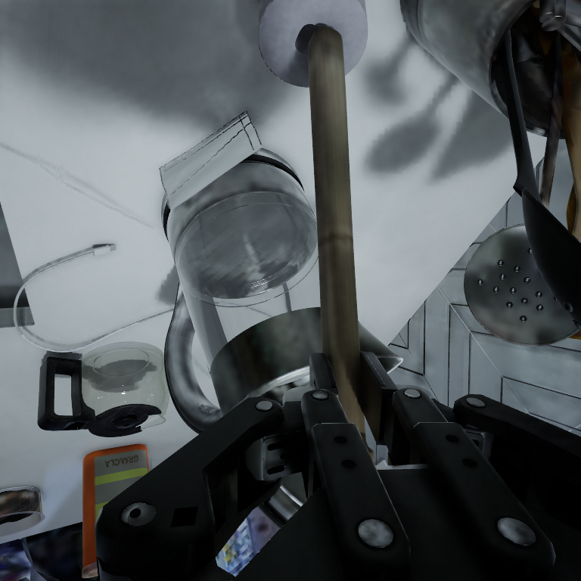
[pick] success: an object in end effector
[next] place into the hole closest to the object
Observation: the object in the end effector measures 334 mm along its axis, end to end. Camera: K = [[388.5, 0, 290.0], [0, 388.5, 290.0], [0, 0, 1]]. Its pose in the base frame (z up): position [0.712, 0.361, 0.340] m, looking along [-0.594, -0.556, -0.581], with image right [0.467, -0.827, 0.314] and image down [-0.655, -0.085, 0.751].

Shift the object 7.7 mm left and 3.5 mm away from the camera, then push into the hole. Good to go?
Yes. It's already straight, so go ahead.
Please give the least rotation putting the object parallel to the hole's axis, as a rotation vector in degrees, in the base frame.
[-1, 1, 0]
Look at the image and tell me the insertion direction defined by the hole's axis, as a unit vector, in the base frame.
[0.39, -0.13, -0.91]
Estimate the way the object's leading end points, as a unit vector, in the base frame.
[0.40, -0.12, -0.91]
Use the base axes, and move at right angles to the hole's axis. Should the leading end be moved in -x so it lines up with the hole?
yes
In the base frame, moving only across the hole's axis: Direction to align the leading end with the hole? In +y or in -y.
+y
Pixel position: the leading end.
[325, 38]
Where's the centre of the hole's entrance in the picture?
[312, 41]
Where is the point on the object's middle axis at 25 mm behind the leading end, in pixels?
[326, 69]
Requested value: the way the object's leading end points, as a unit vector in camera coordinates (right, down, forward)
[0.00, -0.94, 0.35]
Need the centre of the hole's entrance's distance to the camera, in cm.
28.8 cm
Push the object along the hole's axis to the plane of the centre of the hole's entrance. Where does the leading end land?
[324, 34]
